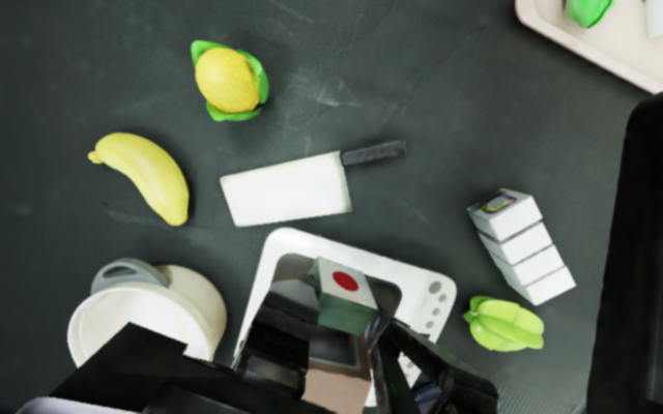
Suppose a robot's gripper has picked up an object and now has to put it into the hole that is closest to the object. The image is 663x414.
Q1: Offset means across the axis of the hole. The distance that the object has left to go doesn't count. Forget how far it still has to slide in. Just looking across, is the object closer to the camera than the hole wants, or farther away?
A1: closer
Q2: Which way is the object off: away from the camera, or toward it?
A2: toward
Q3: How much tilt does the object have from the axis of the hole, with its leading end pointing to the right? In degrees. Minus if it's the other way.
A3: -13
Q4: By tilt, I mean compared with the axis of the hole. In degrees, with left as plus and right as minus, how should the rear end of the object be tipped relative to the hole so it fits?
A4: +13°
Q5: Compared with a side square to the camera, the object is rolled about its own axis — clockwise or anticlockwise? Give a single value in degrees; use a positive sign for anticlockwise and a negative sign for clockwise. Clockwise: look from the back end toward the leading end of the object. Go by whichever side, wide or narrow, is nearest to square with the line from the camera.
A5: 27
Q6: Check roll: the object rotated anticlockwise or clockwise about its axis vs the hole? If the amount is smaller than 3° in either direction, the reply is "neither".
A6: anticlockwise
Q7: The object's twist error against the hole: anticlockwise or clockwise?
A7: The twist error is anticlockwise.
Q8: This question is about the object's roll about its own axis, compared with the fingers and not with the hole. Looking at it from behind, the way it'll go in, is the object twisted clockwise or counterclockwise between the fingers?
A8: counterclockwise
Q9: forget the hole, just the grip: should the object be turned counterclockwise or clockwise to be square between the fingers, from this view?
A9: clockwise
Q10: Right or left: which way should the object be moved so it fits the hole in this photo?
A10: right
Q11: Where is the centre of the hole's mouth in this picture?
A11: (328, 338)
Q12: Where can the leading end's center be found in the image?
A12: (330, 307)
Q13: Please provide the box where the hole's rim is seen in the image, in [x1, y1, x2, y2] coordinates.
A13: [298, 315, 356, 366]
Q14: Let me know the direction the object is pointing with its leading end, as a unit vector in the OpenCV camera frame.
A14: [-0.44, 0.86, 0.26]
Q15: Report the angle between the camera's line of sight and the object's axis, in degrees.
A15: 56
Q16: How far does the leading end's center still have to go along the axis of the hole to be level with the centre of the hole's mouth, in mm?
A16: 31 mm
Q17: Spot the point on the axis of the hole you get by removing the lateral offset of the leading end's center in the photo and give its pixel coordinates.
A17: (338, 301)
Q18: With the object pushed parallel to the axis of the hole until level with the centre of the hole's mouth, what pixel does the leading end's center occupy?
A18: (319, 345)
